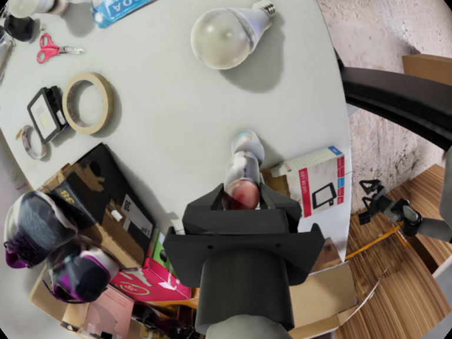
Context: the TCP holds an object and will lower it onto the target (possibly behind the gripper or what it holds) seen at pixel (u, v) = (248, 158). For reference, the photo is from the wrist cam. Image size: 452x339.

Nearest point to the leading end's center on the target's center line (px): (249,159)
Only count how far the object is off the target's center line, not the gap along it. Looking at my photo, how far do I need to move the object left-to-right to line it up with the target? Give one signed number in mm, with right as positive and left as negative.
+12 mm
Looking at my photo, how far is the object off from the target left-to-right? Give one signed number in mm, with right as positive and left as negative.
-12 mm
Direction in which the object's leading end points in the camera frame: [0.07, -0.46, 0.88]
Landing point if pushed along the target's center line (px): (241,167)
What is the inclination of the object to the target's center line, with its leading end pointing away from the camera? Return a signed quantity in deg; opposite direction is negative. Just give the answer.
3
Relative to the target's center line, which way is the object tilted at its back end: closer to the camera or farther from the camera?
Closer
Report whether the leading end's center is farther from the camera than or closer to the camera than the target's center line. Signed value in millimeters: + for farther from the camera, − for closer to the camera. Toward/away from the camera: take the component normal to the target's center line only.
10
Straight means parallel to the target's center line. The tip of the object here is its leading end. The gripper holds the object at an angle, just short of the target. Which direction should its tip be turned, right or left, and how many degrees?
Left, 5 degrees
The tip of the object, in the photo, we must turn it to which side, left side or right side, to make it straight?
left
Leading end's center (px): (242,168)
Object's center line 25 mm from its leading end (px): (242,178)
